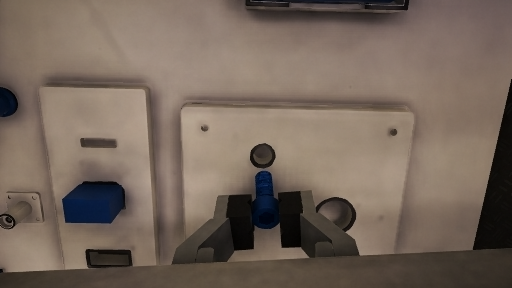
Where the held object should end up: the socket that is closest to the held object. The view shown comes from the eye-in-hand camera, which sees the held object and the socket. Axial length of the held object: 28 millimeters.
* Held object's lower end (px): [263, 177]
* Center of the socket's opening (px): [262, 156]
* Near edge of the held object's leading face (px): [263, 170]
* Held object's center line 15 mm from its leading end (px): [265, 197]
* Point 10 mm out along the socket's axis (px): [263, 163]
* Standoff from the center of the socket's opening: 2.8 mm
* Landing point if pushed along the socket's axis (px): [263, 175]
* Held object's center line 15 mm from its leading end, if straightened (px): [264, 189]
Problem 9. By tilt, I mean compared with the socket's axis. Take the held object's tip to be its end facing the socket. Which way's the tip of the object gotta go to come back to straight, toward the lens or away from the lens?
Away
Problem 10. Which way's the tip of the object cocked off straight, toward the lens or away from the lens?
Toward
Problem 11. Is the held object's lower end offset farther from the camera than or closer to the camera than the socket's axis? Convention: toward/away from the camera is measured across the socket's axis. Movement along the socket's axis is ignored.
Farther
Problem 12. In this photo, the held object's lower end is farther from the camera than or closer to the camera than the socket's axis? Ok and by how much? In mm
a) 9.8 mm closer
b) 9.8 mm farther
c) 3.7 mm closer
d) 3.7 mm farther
b
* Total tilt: 17°
